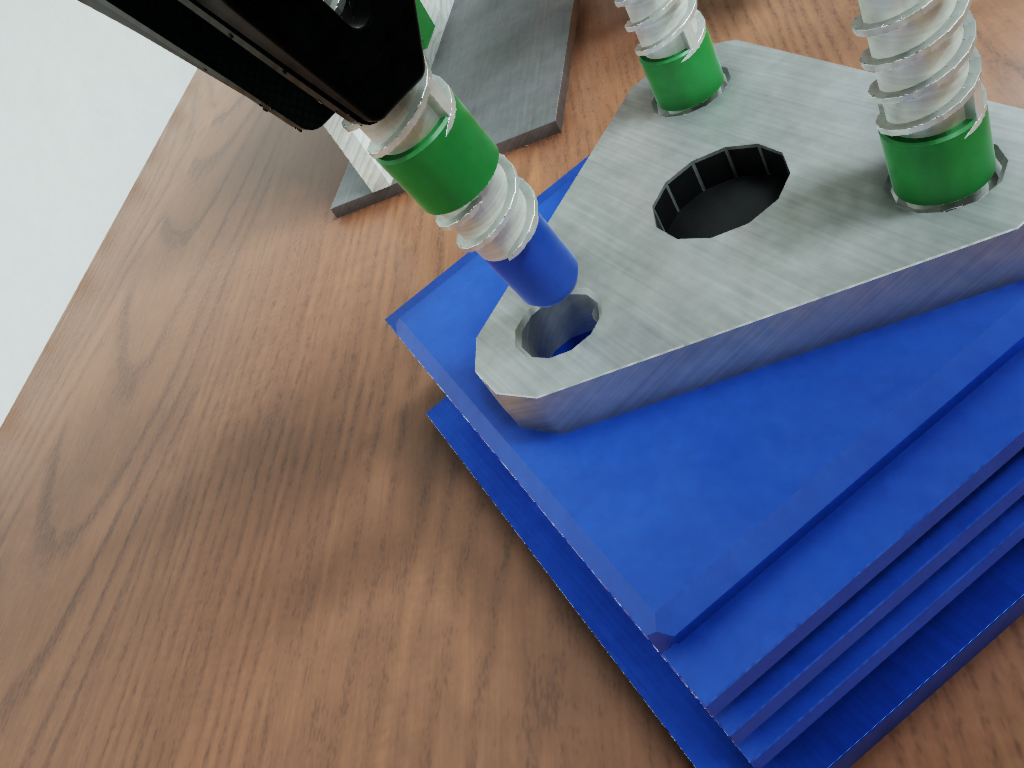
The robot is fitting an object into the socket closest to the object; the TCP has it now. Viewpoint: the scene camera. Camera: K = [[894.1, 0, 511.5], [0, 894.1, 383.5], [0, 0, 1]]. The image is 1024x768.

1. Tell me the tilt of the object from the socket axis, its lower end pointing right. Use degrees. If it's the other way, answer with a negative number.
8

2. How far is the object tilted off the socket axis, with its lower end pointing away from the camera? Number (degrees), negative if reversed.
5
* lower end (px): x=554, y=285
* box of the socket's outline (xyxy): [517, 289, 599, 356]
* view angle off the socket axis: 53 deg
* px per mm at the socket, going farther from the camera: 2.5
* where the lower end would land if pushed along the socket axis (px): x=572, y=314
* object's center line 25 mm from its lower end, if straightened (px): x=505, y=205
